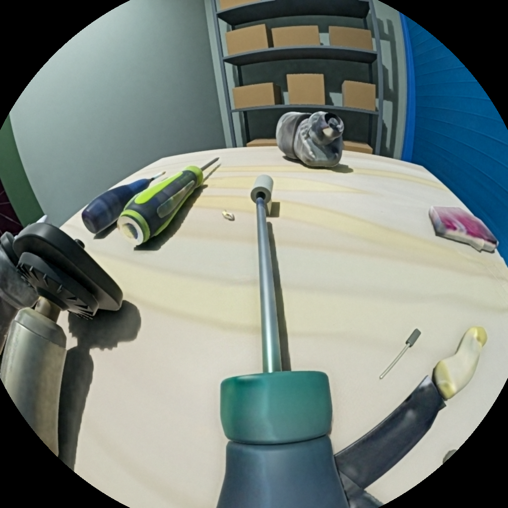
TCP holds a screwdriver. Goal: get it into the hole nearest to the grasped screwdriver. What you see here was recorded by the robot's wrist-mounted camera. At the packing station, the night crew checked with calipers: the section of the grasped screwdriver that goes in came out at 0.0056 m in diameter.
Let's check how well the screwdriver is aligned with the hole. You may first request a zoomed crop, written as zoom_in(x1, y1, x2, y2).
zoom_in(220, 150, 320, 250)
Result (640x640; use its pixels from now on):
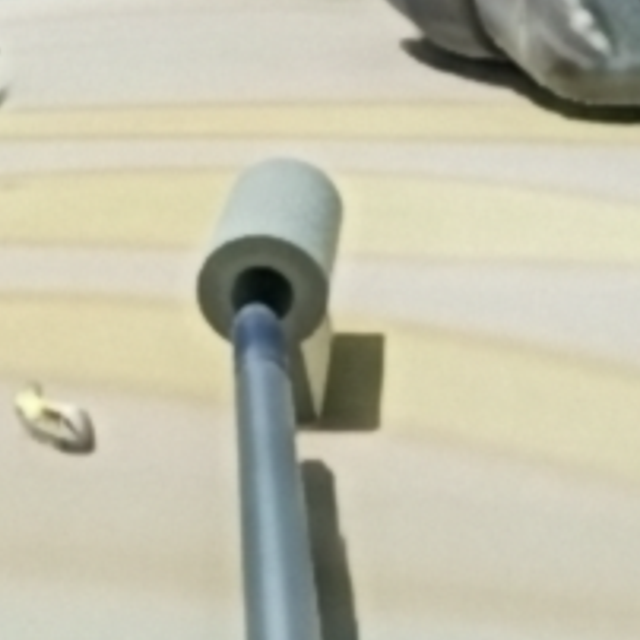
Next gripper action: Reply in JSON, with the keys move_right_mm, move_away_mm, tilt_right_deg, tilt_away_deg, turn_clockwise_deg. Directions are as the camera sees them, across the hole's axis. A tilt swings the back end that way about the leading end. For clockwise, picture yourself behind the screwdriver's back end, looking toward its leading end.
{"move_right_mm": 0.0, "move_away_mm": 0.0, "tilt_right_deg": -9, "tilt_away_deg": 3, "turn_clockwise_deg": 0}
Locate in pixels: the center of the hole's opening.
(261, 295)
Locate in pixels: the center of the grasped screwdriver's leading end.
(255, 318)
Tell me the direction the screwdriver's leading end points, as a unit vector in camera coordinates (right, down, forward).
[-0.01, -0.67, 0.74]
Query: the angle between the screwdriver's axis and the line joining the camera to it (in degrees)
26.0°
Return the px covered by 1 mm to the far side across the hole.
7.9
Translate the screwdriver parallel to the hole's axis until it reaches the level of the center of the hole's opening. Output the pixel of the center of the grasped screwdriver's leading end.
(261, 295)
